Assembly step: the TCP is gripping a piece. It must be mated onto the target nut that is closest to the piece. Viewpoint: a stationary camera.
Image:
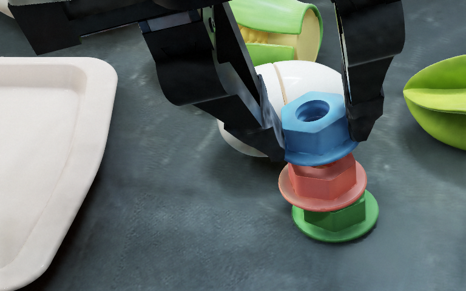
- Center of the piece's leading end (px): (319, 138)
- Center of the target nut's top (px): (321, 157)
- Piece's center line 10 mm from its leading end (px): (314, 117)
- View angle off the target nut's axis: 49.8°
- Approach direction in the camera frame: [0.09, 0.77, 0.63]
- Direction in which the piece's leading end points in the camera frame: [0.26, 0.77, 0.59]
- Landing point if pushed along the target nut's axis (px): (320, 154)
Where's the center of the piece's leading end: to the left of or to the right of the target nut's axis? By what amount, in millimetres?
0 mm
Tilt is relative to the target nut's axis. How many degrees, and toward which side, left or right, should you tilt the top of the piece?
9.8 degrees, right
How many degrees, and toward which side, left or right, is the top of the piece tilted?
9.8 degrees, left
